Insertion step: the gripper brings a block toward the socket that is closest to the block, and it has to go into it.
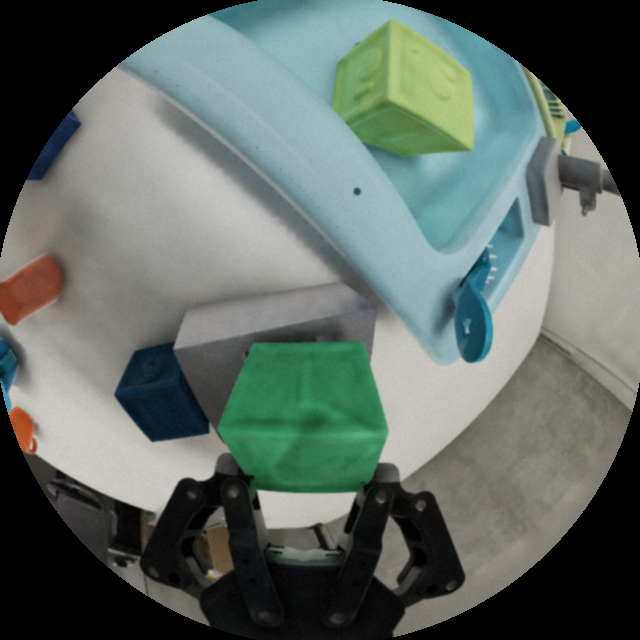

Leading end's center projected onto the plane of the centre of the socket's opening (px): [299, 361]
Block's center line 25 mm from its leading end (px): [308, 418]
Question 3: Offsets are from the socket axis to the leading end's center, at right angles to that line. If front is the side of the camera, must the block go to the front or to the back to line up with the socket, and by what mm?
To the back, 10 mm.
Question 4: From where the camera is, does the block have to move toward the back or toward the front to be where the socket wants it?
back
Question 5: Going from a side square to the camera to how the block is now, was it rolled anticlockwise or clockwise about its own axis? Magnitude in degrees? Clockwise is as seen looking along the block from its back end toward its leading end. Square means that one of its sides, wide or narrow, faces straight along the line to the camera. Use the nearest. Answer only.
Anticlockwise, 5 deg
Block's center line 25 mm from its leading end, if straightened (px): [327, 416]
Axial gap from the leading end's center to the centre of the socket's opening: 19 mm
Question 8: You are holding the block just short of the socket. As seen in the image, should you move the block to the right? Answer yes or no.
No
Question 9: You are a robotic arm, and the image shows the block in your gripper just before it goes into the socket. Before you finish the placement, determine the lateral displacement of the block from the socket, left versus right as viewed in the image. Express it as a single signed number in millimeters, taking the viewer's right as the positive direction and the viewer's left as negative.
+8 mm
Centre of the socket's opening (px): [293, 377]
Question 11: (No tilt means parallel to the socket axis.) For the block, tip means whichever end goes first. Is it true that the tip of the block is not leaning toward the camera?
Yes
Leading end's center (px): [310, 382]
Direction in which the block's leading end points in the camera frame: [0.00, -0.45, 0.89]
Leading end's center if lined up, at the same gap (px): [302, 399]
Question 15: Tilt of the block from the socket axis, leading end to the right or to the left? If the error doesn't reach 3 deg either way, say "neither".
Right
